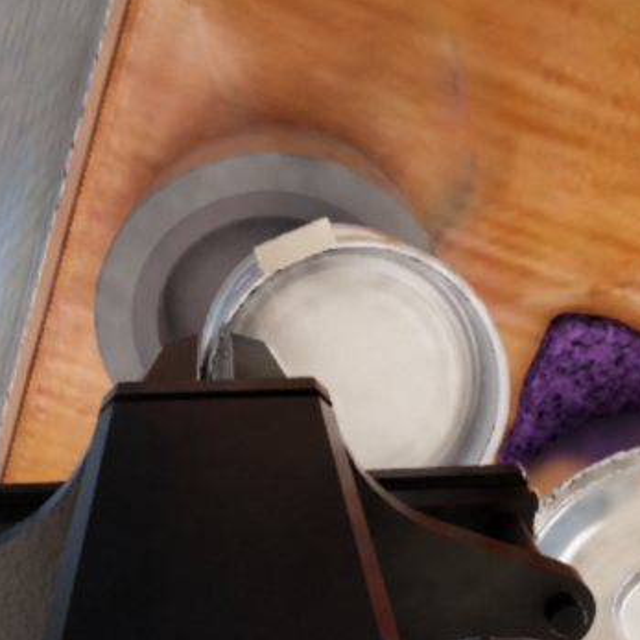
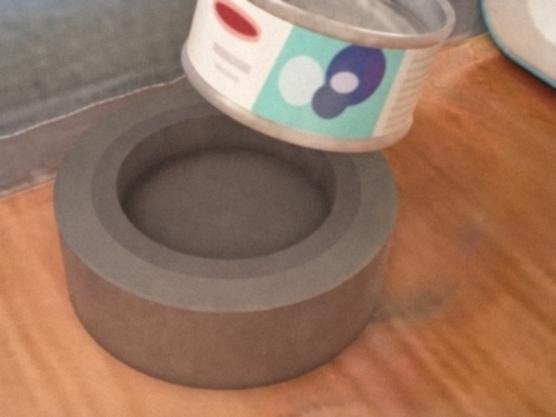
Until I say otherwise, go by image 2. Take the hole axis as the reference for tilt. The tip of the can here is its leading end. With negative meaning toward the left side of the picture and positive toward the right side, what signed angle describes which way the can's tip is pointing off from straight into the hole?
-13°
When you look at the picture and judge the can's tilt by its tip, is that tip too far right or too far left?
The tip is too far left.
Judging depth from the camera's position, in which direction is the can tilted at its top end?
Away from the camera's position
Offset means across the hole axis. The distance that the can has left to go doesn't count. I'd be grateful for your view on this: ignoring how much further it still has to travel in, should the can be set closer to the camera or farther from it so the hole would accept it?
farther
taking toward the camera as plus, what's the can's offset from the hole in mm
+2.4 mm
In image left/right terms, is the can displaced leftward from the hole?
No
